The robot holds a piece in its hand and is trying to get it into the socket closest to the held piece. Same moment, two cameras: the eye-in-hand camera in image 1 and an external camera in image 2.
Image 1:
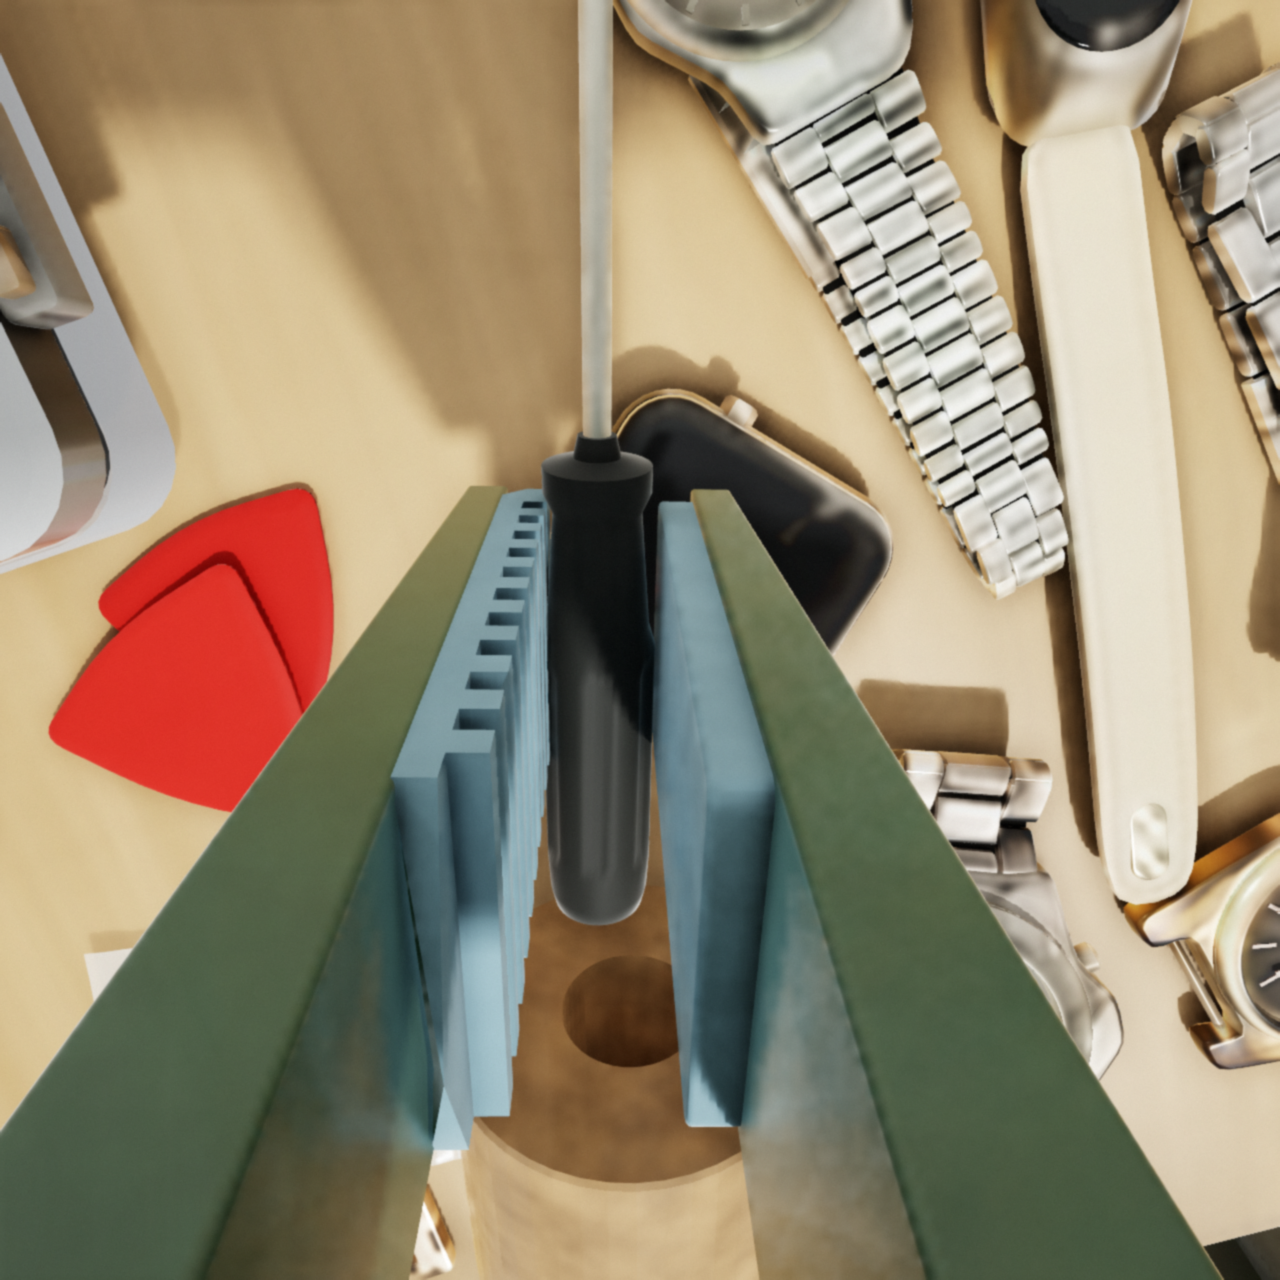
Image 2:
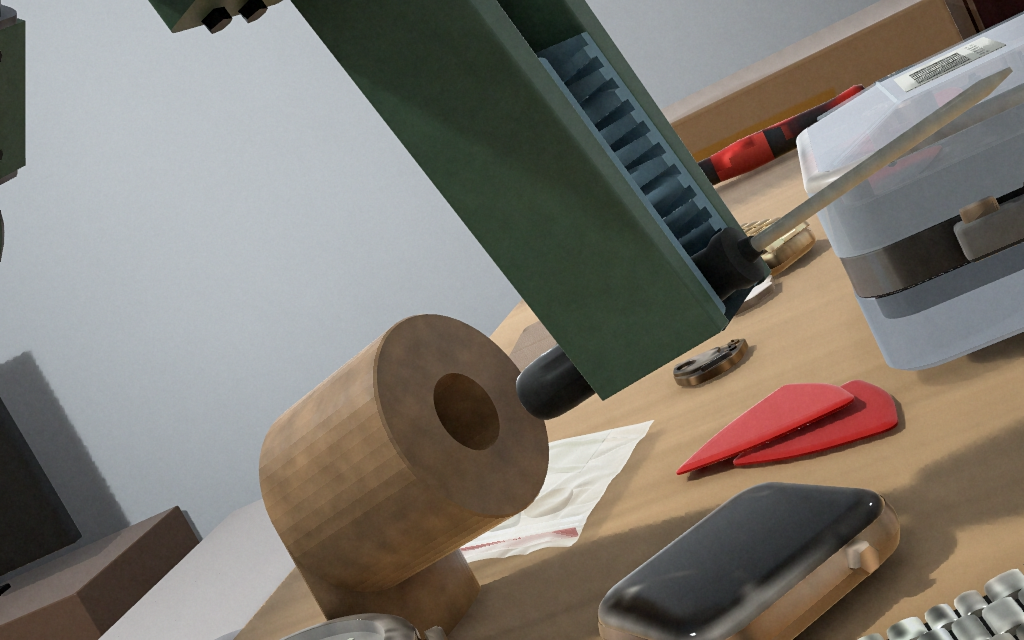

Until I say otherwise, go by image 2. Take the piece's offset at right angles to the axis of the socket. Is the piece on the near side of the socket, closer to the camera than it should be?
No
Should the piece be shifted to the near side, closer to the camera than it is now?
Yes
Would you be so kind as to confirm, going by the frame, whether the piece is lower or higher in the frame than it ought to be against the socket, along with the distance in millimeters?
Lower, 4.5 mm
